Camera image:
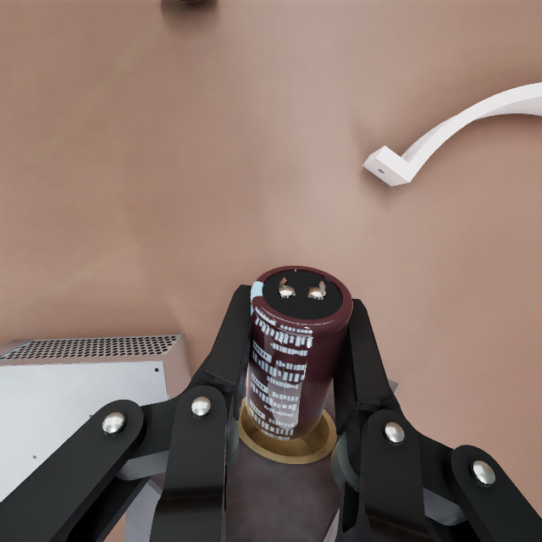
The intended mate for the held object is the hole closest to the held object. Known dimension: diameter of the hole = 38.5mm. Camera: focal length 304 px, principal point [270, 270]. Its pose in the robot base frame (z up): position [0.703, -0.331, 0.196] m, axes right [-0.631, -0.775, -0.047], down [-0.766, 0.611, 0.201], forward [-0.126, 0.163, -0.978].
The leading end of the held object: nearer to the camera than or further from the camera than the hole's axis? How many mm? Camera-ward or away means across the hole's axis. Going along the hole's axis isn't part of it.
Nearer, 0.3 mm
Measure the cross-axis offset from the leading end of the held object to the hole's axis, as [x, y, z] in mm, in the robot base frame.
[-1.3, -1.2, -0.1]
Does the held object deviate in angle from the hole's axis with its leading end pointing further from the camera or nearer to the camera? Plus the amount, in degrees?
Further, 22°
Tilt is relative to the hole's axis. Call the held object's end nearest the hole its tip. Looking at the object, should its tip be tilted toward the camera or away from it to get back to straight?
toward
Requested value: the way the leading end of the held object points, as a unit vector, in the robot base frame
[-0.66, 0.65, -0.37]
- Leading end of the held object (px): [283, 403]
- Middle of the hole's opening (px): [284, 420]
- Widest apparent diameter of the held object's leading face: 77 px
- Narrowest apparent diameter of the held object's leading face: 68 px
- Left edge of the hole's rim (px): [242, 410]
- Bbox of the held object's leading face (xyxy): [246, 371, 321, 441]
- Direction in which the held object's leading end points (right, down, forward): [-0.07, 0.83, 0.56]
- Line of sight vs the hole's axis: 53°
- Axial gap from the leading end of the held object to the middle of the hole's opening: 8.4 mm
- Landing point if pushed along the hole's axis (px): [280, 420]
